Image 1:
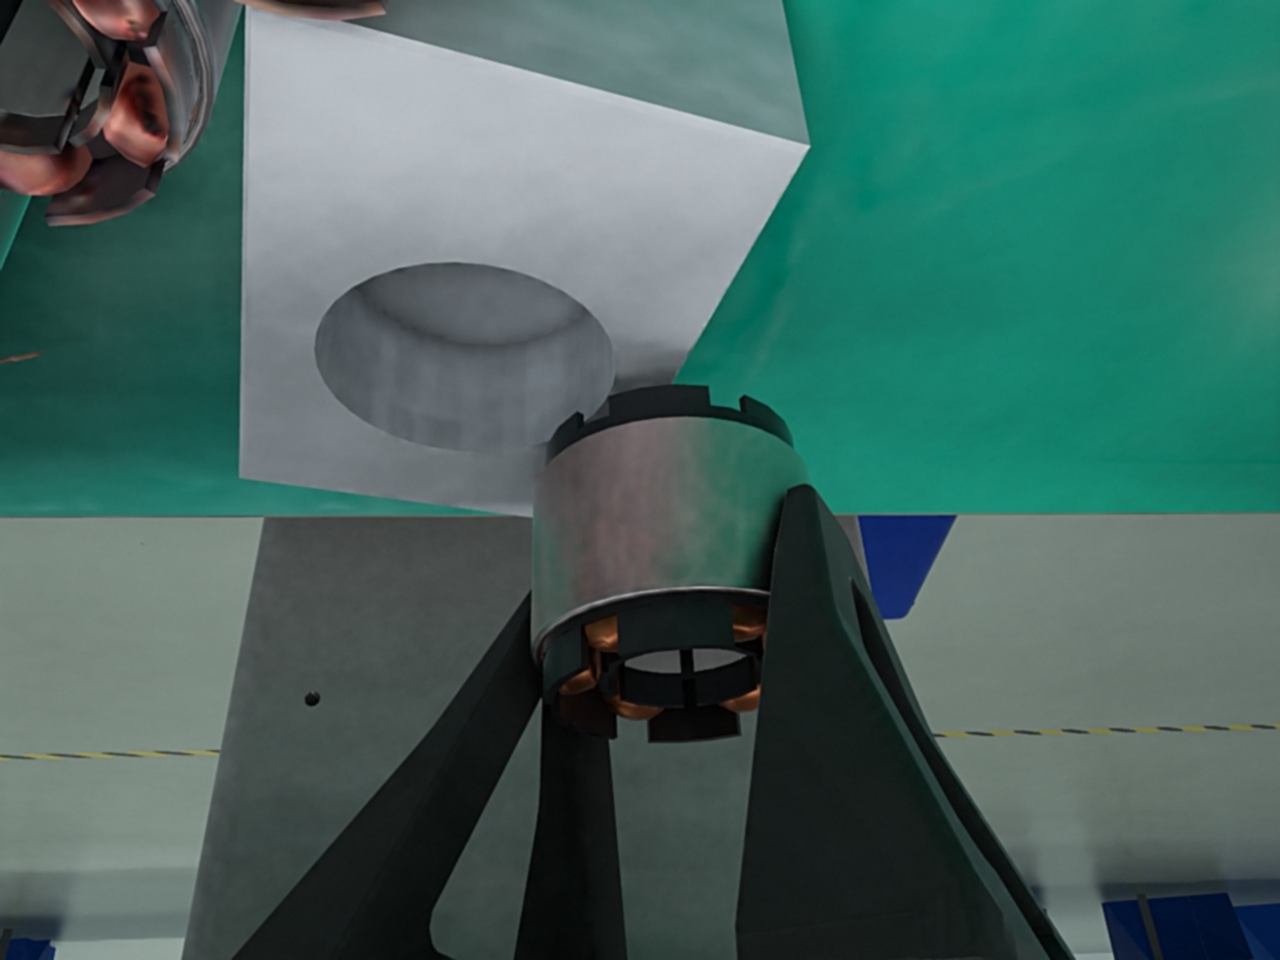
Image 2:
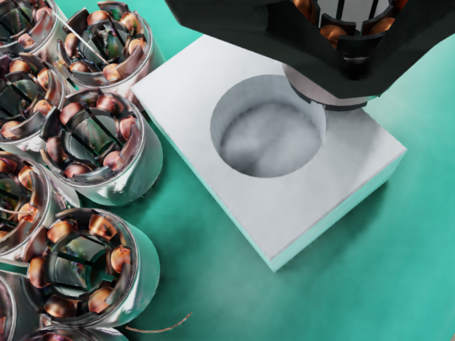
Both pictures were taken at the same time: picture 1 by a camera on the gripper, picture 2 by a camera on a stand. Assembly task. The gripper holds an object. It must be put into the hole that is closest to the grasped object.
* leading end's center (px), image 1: (669, 459)
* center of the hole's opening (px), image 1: (468, 368)
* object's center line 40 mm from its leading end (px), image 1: (686, 693)
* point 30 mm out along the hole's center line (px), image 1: (456, 534)
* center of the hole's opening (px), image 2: (266, 123)
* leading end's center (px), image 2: (338, 65)
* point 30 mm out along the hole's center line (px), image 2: (261, 82)
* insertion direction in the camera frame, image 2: [0.15, 0.35, 0.92]
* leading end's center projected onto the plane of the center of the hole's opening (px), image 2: (336, 78)
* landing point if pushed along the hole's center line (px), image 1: (666, 413)

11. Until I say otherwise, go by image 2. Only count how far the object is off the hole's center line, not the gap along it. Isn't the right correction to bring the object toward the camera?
Yes

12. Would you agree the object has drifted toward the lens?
No

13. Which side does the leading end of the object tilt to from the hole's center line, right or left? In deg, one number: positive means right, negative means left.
-1

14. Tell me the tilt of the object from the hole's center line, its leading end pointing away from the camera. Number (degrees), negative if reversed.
0

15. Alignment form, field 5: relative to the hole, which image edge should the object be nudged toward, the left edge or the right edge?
Left edge
